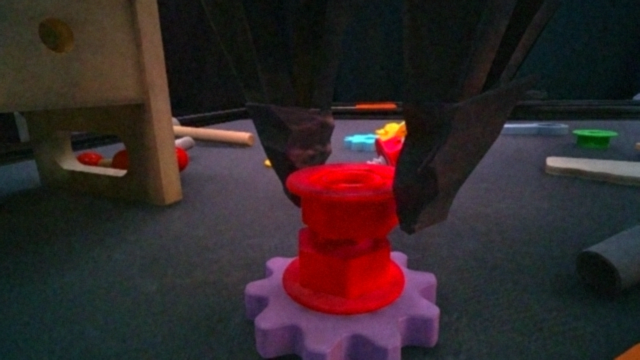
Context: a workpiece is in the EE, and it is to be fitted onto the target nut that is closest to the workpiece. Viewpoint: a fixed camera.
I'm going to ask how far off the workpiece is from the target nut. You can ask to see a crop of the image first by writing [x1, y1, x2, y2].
[240, 100, 440, 300]
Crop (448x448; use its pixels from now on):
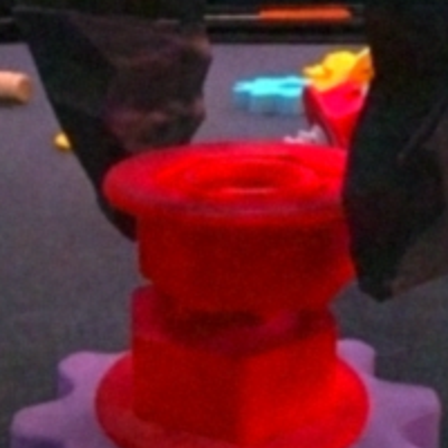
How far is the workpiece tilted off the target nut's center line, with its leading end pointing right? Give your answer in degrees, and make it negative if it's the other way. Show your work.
Leading end at [249, 270]
10 mm back along its center line: [248, 192]
If it were straight, that would be at [248, 192]
The difference has a component of 0.4 px right
At about 8.35 px/mm, that's 0.4 / 8.35 = 0.0 mm
Its rear end leans asin(0.0 / 10) = 0° that way
Final answer: 0
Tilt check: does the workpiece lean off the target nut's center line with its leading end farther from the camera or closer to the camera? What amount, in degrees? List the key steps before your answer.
If it were straight, the workpiece would be seen about 68° from end-on
It's seen about 69° from end-on
Its rear end leans 69 - 68 = 1° farther from the camera, so its leading end points closer to the camera
Final answer: 1° closer
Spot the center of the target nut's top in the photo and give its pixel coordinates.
[230, 305]
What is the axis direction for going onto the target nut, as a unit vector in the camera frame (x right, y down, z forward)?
[0.03, 0.96, 0.26]
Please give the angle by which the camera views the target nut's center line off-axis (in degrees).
66
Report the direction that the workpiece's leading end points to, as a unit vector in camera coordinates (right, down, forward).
[0.02, 0.97, 0.25]
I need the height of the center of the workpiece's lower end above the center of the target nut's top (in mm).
4.4
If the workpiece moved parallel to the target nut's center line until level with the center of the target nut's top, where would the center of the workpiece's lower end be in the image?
[249, 303]
